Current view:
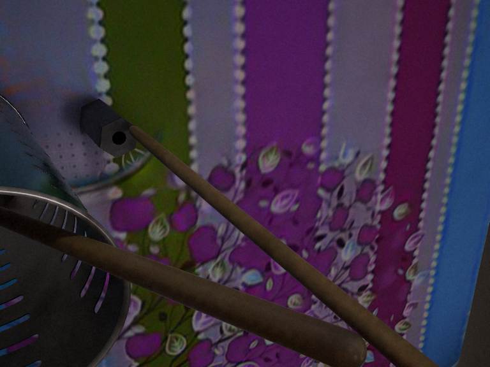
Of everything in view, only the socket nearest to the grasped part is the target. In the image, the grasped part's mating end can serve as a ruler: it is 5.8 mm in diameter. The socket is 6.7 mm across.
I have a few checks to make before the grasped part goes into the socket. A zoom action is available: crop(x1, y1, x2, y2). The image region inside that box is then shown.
crop(80, 80, 180, 180)
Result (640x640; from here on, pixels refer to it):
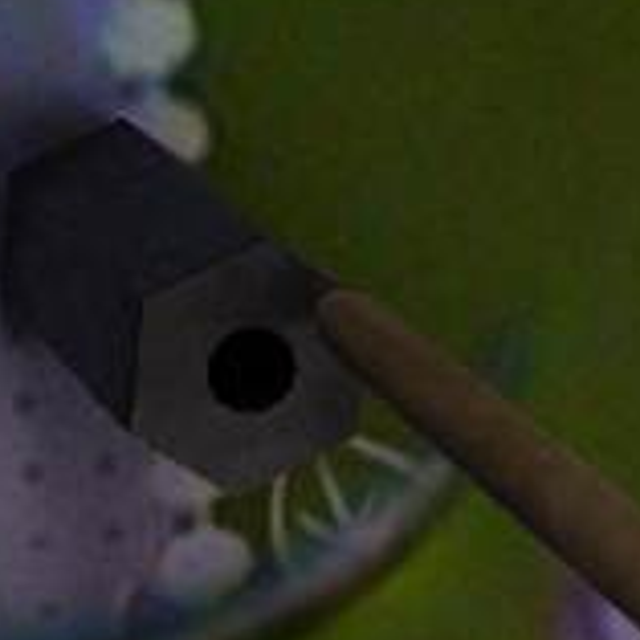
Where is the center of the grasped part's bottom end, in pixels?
(334, 312)
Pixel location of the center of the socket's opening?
(252, 370)
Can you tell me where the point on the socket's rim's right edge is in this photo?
(296, 363)
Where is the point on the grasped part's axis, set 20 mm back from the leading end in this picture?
(460, 417)
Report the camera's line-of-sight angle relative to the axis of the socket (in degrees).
24
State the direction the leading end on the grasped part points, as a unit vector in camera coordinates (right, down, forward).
[-0.58, -0.43, 0.70]
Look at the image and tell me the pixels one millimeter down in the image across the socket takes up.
12.9
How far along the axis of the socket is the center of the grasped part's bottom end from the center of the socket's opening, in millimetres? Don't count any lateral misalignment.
4.4 mm
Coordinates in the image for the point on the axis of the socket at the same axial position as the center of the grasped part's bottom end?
(270, 388)
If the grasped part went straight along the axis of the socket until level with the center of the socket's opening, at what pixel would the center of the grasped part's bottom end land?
(314, 295)
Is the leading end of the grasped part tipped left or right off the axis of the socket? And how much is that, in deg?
6 degrees left
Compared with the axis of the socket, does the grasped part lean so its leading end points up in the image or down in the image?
Up
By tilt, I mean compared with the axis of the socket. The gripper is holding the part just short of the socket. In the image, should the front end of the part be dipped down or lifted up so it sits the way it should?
down
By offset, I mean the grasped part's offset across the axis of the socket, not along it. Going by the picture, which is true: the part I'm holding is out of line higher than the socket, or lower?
higher
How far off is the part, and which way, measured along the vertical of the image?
4.9 mm toward the top
